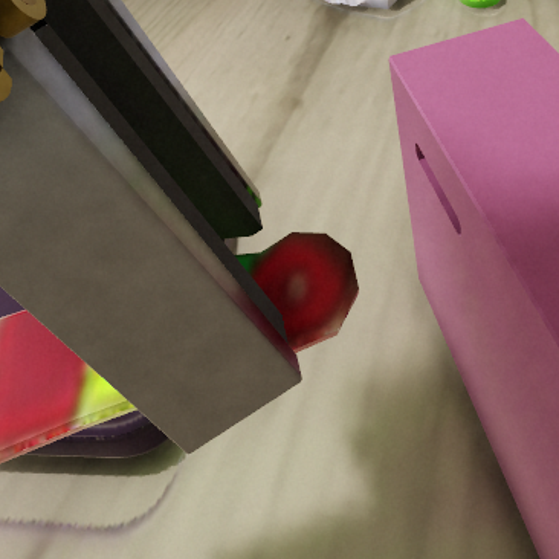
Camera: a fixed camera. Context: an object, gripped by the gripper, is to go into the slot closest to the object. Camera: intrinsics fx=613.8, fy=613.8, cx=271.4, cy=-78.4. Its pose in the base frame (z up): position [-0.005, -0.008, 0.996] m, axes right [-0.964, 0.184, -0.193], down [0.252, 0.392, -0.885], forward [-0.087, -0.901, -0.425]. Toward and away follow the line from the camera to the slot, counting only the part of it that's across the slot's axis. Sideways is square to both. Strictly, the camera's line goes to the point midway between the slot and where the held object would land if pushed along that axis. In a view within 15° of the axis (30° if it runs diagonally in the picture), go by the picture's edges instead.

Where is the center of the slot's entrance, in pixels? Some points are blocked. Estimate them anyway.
x=436, y=186
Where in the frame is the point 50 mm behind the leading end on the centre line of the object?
x=104, y=353
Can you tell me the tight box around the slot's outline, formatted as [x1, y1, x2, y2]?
[415, 143, 460, 235]
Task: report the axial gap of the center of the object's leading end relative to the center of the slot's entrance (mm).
21 mm
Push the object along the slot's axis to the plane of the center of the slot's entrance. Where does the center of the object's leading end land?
x=453, y=237
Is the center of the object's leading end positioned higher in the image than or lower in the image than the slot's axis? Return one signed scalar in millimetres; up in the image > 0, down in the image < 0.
-10
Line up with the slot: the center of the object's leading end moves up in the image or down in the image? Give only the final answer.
up
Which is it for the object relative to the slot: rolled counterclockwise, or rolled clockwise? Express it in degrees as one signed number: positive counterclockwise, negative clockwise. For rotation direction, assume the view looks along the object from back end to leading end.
-11
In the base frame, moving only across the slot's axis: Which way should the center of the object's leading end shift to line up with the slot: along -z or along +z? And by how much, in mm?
+z, 7 mm
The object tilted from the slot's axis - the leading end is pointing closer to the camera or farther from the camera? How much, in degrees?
0°
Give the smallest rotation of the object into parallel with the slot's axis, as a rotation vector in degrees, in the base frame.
[0, 0, -1]
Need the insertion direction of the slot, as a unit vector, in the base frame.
[-1.00, 0.00, 0.00]
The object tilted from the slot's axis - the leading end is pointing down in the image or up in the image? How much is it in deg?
up, 1°
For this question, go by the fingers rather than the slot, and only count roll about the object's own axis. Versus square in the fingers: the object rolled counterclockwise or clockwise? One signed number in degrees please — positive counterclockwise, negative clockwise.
-21
